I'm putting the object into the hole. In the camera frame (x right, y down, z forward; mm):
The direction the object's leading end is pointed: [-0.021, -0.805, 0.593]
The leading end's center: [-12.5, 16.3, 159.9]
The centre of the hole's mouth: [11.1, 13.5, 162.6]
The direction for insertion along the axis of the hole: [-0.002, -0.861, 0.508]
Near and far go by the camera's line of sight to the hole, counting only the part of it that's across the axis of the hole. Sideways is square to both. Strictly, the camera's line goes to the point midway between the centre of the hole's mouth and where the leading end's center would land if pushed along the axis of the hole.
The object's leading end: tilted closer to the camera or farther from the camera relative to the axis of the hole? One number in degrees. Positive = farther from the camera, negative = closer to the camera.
6
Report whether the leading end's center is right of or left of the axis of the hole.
Left
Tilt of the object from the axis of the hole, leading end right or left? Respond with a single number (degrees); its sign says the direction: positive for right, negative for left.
-1
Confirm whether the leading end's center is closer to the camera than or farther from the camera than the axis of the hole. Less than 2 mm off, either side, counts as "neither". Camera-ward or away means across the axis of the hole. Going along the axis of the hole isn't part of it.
neither
